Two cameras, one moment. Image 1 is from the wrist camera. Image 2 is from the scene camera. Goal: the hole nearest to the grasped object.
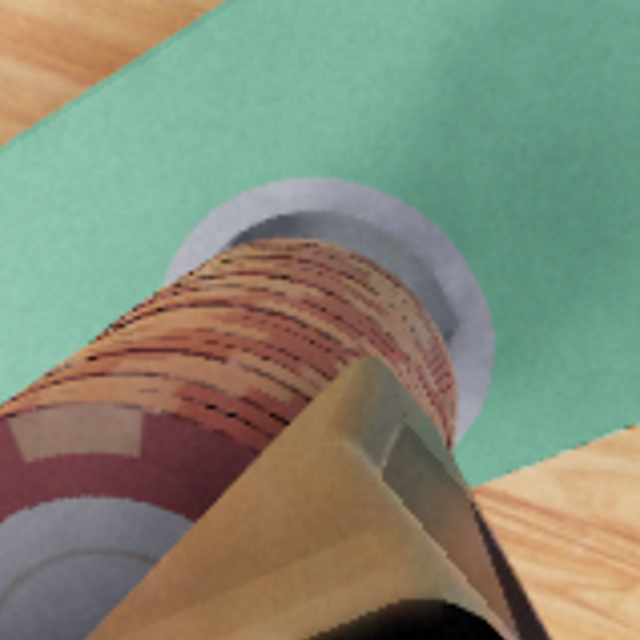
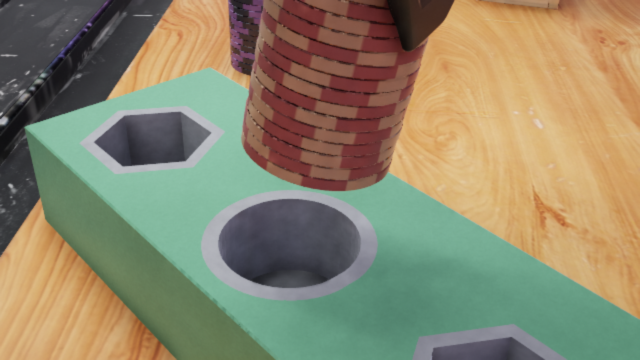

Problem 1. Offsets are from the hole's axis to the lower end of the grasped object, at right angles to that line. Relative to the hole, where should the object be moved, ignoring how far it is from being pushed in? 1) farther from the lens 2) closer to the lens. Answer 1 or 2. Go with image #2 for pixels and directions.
1
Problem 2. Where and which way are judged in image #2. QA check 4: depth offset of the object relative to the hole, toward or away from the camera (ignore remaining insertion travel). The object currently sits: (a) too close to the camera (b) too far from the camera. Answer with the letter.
a
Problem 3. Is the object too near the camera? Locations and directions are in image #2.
Yes
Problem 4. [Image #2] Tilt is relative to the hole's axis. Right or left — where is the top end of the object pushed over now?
It is pushed over to the right.
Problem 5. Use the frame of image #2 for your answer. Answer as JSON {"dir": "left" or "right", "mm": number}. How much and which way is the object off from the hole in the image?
{"dir": "right", "mm": 7}
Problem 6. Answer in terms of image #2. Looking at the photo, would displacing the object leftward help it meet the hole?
Yes
